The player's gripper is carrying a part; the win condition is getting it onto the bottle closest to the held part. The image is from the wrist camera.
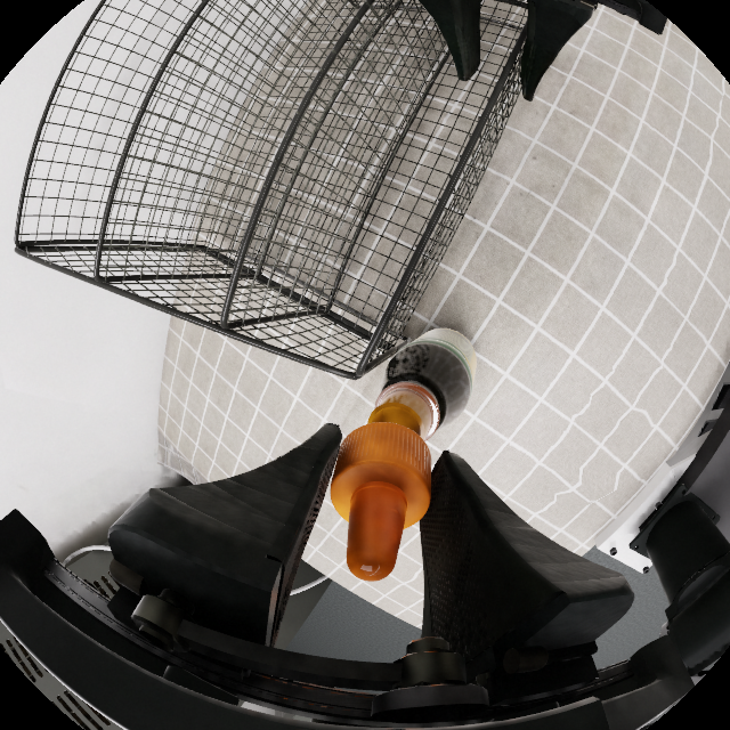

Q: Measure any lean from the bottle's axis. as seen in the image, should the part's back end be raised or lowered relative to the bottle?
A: it should be raised.
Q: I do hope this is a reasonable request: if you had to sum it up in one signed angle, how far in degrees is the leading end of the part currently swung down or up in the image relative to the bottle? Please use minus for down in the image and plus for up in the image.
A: +6°
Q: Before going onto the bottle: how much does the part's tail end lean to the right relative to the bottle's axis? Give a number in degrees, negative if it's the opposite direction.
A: 14
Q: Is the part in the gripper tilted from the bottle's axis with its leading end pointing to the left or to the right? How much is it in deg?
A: left, 14 degrees
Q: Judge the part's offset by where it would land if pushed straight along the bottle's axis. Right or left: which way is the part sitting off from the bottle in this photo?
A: right
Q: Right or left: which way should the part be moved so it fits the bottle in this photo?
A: left
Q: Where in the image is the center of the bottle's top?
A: (395, 430)
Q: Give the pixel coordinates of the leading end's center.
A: (384, 461)
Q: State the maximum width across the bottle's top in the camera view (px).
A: 60 px
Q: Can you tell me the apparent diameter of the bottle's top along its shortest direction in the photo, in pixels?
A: 52 px
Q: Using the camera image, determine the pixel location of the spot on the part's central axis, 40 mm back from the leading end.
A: (370, 556)
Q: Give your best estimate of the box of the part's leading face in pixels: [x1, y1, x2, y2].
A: [338, 421, 431, 496]
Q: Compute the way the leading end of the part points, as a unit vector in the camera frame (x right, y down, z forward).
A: [0.13, -0.32, 0.94]
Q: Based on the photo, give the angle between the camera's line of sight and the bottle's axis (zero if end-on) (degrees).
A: 29 degrees
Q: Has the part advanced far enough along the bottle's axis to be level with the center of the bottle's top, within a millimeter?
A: no
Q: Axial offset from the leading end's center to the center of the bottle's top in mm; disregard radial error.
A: 26.7 mm
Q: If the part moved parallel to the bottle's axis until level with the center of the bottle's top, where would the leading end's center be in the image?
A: (404, 430)
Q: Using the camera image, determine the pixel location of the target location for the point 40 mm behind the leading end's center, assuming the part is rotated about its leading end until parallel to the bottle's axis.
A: (331, 538)
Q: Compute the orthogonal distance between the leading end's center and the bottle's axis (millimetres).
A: 4.1 mm
